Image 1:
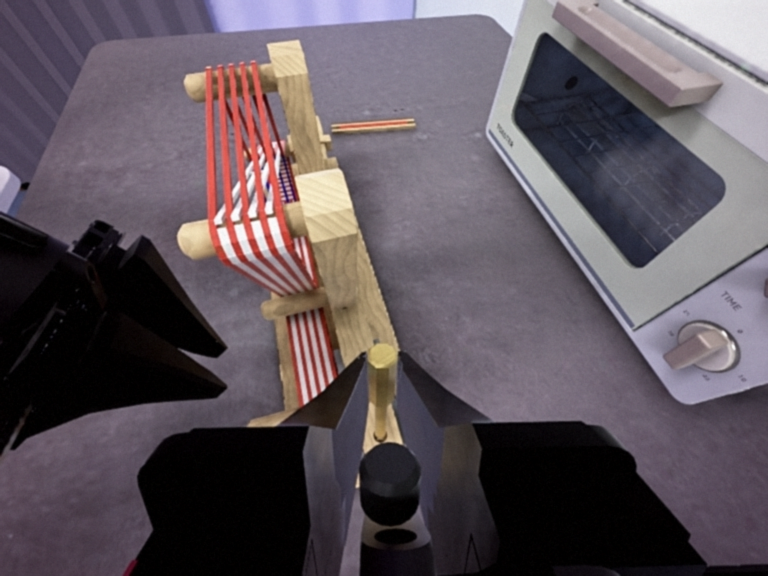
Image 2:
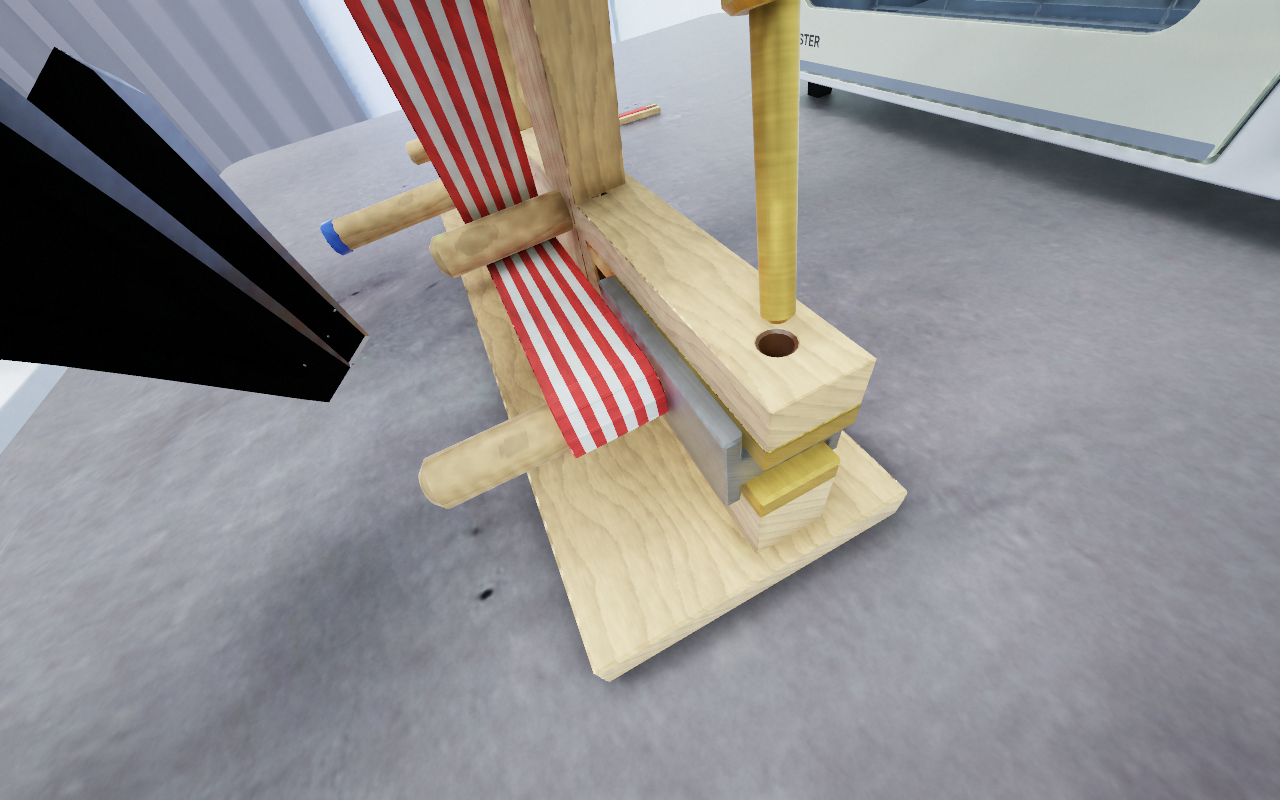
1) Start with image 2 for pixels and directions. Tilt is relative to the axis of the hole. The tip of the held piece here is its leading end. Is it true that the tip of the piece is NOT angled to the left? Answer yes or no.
yes

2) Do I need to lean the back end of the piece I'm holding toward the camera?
Yes.

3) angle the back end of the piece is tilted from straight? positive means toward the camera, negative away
-12.9°
